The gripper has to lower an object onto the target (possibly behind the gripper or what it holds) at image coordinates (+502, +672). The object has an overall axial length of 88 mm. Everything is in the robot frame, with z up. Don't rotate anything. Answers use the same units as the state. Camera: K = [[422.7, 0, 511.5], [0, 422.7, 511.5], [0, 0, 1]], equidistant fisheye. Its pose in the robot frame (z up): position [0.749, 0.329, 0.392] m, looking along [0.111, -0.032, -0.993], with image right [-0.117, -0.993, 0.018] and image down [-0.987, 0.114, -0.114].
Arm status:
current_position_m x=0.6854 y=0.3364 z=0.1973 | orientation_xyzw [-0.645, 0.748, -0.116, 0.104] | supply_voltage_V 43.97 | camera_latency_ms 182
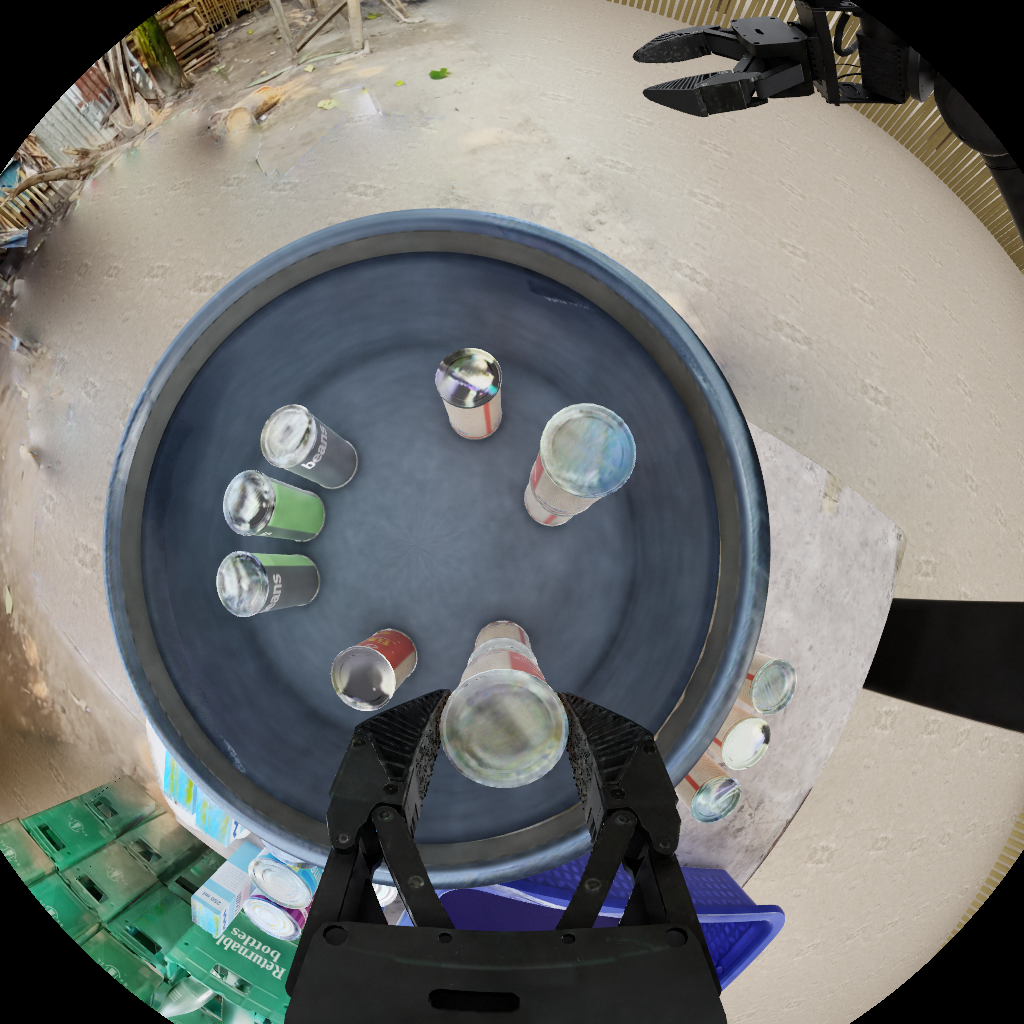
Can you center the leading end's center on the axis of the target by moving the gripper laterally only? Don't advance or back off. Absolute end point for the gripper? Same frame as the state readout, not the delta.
x=0.6830 y=0.3371 z=0.1973
